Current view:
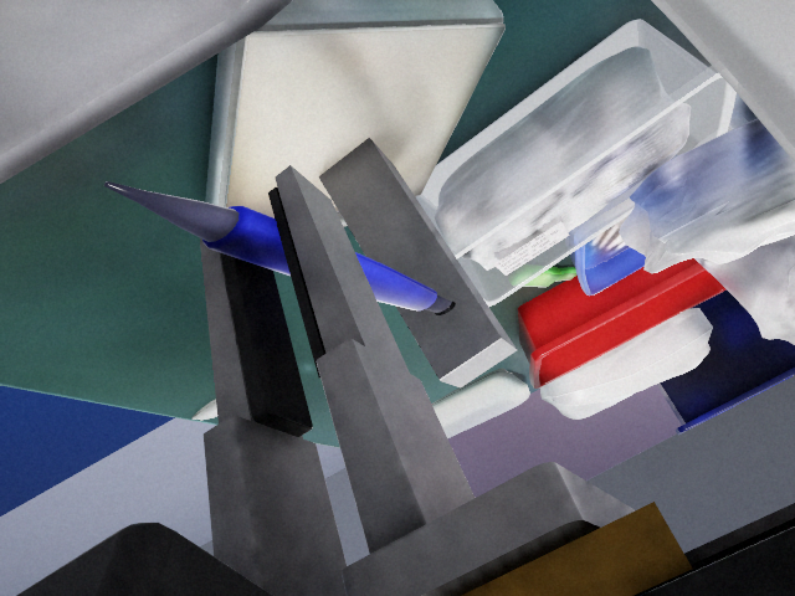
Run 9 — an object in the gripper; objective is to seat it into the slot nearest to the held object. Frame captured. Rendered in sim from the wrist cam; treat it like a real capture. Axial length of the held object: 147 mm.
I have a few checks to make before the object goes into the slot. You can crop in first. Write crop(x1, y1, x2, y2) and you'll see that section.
crop(400, 250, 530, 380)
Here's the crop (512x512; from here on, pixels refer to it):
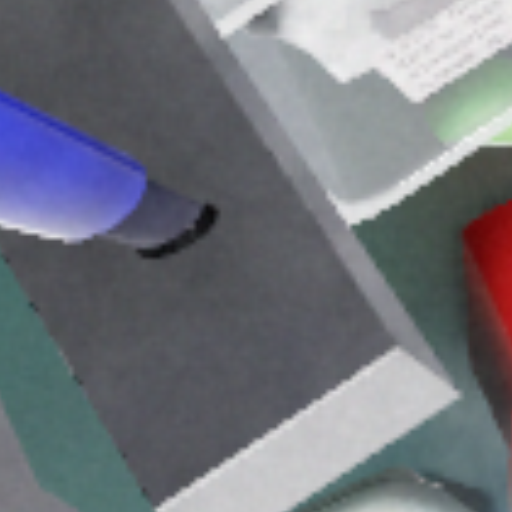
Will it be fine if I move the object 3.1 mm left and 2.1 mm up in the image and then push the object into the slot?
No. Tilt the object's back end 5° up in the image, pivoting on its leading end. Then make that move, and push it straight in.
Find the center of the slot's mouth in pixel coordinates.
[176, 231]
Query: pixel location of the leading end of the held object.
[176, 228]
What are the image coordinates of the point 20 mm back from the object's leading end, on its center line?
[98, 199]
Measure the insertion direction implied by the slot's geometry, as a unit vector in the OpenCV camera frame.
[0.36, 0.22, 0.91]
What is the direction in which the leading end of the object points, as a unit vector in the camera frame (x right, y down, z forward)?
[0.39, 0.13, 0.91]
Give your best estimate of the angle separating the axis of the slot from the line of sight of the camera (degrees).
21
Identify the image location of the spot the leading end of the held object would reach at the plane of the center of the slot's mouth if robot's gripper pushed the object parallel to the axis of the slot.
[208, 250]
